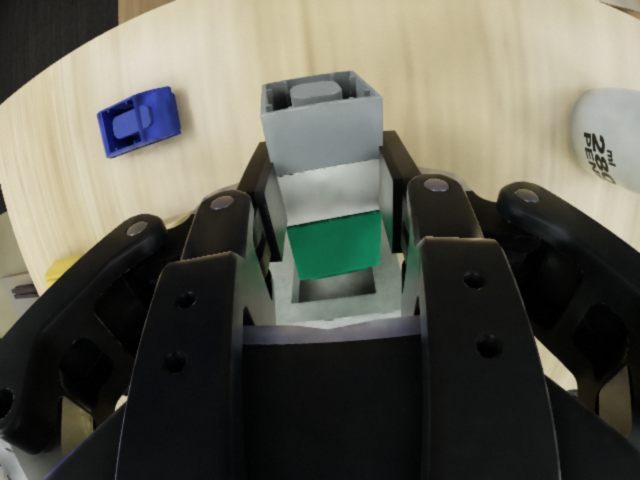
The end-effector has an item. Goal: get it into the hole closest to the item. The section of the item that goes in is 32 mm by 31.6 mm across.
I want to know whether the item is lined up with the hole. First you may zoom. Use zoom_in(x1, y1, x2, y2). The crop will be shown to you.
zoom_in(190, 10, 510, 330)
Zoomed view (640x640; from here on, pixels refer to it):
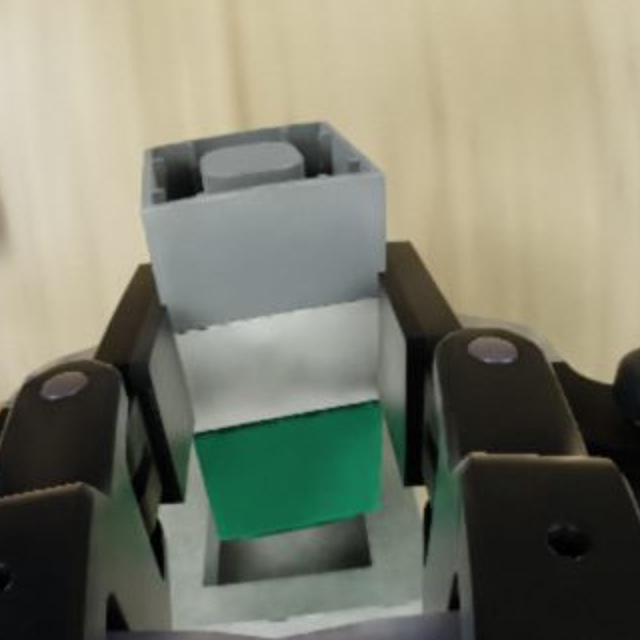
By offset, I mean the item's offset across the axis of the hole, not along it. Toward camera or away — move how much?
1.4 mm toward the camera.
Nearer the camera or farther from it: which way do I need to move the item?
Nearer the camera.
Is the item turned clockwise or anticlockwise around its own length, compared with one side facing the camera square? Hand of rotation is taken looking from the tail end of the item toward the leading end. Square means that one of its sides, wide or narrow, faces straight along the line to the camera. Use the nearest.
anticlockwise
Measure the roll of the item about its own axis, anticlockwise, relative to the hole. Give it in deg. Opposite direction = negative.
9
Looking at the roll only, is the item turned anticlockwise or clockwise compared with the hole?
anticlockwise
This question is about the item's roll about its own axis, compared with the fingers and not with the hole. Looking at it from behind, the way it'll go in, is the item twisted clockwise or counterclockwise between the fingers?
counterclockwise
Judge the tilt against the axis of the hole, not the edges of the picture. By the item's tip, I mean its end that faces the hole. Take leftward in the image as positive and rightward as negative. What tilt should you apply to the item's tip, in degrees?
-5°
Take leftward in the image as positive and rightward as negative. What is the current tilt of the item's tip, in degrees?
5°
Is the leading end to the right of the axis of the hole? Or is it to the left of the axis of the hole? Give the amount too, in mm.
2.3 mm right
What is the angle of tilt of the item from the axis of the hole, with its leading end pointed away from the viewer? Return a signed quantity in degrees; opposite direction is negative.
1
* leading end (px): (288, 484)
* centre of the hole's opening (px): (284, 512)
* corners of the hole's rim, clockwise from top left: (210, 467), (355, 445), (374, 566), (202, 587)
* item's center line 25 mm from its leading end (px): (277, 393)
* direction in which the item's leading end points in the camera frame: [0.11, 0.71, 0.70]
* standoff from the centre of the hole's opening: 6.9 mm
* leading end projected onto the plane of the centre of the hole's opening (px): (293, 504)
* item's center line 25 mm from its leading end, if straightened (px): (265, 394)
